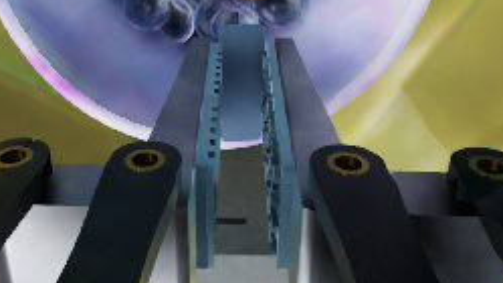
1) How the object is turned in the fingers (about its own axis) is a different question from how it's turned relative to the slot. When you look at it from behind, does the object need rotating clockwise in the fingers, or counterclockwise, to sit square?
clockwise
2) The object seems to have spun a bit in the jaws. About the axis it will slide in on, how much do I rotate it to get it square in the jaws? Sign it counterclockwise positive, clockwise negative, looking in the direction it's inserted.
-8°
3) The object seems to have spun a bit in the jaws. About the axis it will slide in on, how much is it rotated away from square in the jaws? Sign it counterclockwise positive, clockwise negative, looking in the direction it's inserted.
8°
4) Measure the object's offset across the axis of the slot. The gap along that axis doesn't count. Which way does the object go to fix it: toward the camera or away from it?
Away from the camera, 7 mm.
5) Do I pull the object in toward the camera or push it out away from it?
Push it out away from the camera, 7 mm.
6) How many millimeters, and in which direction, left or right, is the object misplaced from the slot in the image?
3 mm, right
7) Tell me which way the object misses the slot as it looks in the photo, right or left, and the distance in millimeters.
Right, 3 millimeters
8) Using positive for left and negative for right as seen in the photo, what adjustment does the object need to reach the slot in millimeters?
+3 mm
